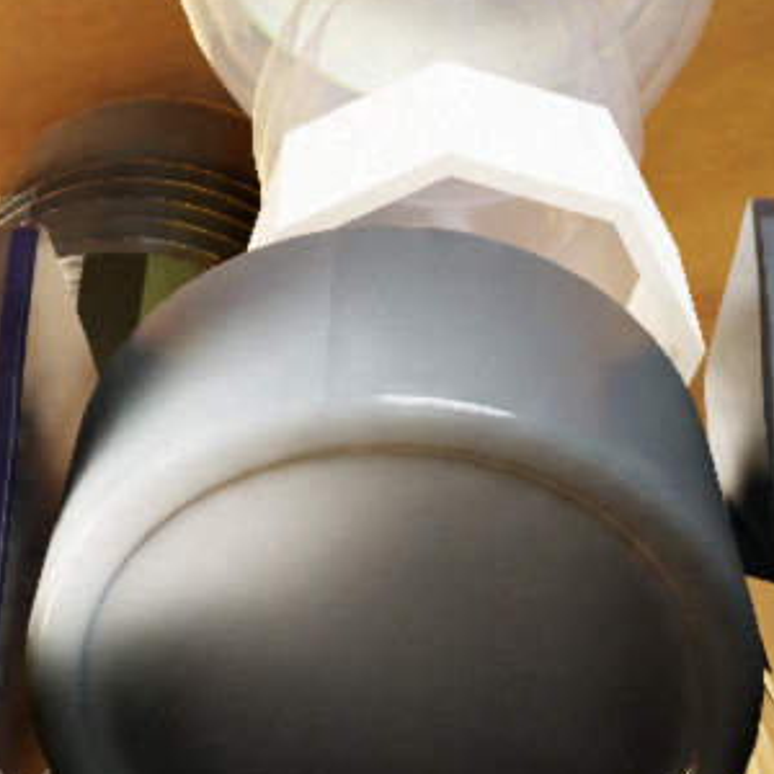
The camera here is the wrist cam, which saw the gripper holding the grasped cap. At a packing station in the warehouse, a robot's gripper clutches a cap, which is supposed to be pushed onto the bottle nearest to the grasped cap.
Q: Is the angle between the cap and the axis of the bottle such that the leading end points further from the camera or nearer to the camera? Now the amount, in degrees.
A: nearer, 0.1°
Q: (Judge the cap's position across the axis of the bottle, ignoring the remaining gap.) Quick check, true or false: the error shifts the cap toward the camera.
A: True
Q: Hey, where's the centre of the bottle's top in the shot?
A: [461, 366]
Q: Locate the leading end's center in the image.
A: [390, 498]
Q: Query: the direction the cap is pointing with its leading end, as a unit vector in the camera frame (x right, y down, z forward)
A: [0.03, -0.50, 0.87]
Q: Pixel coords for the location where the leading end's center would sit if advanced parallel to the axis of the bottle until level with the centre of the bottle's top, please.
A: [388, 341]
